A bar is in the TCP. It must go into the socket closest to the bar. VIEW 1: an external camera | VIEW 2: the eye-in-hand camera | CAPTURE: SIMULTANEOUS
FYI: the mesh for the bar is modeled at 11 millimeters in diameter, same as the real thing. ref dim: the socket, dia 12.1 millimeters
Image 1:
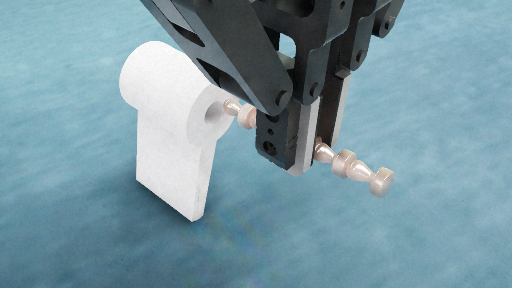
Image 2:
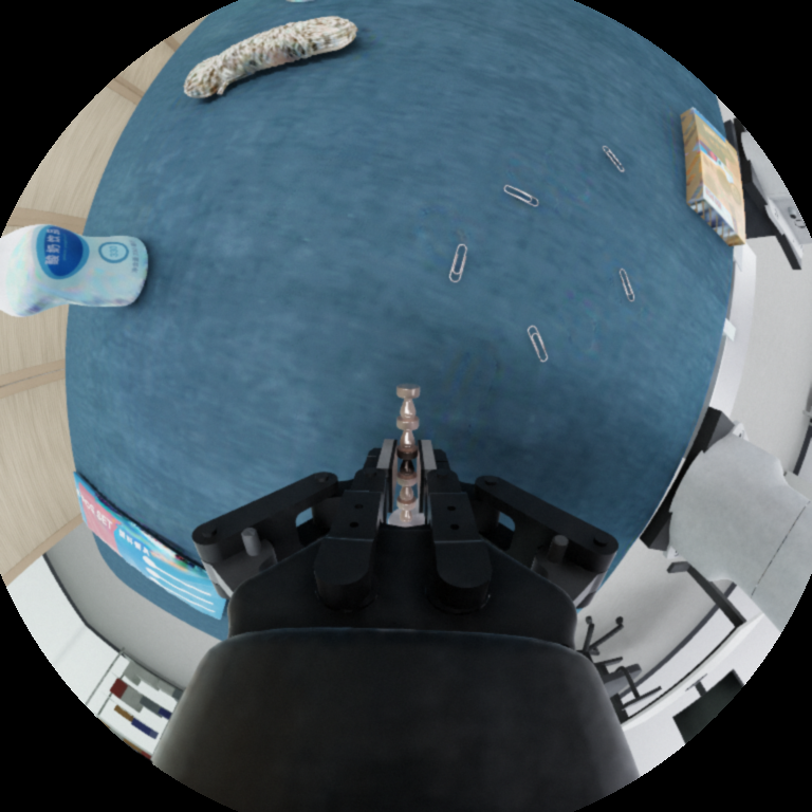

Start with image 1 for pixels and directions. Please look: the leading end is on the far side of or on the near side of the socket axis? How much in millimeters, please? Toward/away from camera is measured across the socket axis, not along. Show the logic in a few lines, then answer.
Image 1: leading end at [226, 104], socket at [214, 113]
Image 2: leading end at [406, 520], socket at [417, 520]
Let g be the gap along the axis, d the offset away from image 1's camera, and s the offset downward in image 1
s ≈ -6.0 mm
In image 1 it looks 2.7 mm out along the axis: 0.83 g + 0.56 d + 0.01 s = 2.7
In image 2 it looks -6.5 mm across the axis (right is positive): -0.7 d + 0.71 s = -6.5
Solving: g = 1.2 mm, d = 3.2 mm
So: Far side, 3.2 mm

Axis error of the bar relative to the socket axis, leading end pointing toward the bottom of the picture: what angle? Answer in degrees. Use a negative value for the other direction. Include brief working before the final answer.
Leading end at [226, 104]
50 mm back along its center line: [319, 151]
If it were straight, that would be at [318, 156]
The difference has a component of 4.9 px toward the top of the picture
At about 2.54 px/mm, that's 4.9 / 2.54 = 1.9 mm
Its back end leans asin(1.9 / 50) = 2° that way, so its leading end points toward the bottom of the picture
So: 2

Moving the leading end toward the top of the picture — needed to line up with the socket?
No

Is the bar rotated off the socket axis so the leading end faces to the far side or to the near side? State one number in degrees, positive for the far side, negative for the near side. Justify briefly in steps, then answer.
Leading end at [226, 104]
50 mm back along its center line: [319, 151]
If it were straight, that would be at [318, 156]
The difference has a component of 2.0 px to the near side
At about 0.9 px/mm, that's 2.0 / 0.9 = 2.2 mm
Its back end leans asin(2.2 / 50) = 3° that way, so its leading end points to the far side
So: 3
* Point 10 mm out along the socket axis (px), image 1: [230, 123]
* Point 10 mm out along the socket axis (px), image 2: [417, 506]
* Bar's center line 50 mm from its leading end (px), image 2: [407, 443]
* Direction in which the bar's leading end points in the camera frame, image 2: [-0.01, 0.95, 0.31]
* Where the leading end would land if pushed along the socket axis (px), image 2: [406, 521]
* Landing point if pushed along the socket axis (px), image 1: [224, 103]

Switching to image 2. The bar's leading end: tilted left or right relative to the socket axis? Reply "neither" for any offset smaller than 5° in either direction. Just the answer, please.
neither

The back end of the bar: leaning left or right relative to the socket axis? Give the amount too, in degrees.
0°

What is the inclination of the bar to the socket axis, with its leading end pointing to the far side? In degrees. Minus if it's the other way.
3

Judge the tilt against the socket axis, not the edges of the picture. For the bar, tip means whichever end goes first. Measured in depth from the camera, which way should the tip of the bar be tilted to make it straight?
Toward the camera

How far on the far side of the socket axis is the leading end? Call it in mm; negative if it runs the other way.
-1.9

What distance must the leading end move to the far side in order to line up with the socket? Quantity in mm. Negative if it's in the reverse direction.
1.9
